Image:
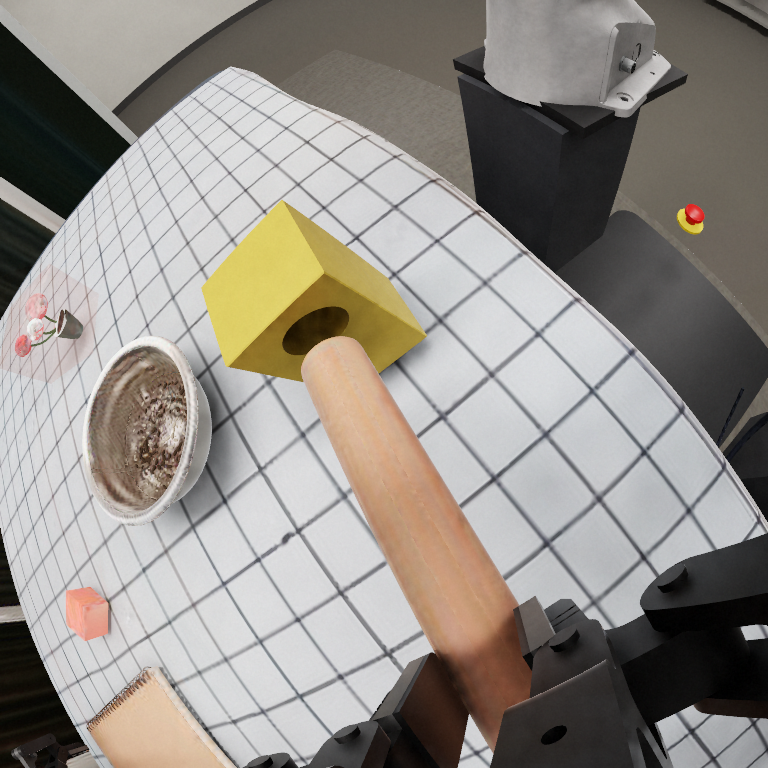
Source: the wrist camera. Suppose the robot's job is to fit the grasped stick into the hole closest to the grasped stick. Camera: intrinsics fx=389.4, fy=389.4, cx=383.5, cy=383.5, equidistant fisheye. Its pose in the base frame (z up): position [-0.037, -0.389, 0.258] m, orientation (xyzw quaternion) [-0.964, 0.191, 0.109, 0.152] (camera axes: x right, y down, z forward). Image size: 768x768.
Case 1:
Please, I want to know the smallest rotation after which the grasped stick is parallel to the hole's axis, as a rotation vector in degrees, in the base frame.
[14, 2, -3]
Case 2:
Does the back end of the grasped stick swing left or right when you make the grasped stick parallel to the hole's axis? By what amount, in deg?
0°
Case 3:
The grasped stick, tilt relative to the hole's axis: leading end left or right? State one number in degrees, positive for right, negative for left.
0
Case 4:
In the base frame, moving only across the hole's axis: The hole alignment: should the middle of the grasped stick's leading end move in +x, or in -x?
-x
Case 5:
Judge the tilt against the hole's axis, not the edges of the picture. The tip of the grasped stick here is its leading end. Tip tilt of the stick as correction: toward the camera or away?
As correction, the tip should be tilted 15° toward the camera.
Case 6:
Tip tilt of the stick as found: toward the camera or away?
As found, the tip is tilted 15° away from the camera.
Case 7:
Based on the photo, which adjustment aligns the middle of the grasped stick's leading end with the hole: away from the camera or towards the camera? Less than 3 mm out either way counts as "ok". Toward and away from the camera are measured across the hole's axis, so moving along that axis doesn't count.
Away
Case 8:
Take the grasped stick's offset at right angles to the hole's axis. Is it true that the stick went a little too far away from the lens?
No
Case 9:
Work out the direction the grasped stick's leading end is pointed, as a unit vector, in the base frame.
[-0.19, 0.95, -0.25]
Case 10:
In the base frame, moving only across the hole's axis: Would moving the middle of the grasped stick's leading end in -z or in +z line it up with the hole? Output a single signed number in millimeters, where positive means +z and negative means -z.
-6
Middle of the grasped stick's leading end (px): (329, 358)
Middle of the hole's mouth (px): (316, 332)
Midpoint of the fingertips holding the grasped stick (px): (491, 668)
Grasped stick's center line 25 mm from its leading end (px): (352, 403)
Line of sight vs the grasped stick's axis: 47°
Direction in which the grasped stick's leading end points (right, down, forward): [-0.42, -0.70, 0.58]
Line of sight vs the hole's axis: 58°
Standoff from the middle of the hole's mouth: 18 mm
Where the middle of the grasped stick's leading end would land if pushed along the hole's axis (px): (312, 325)
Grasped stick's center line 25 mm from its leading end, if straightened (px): (356, 410)
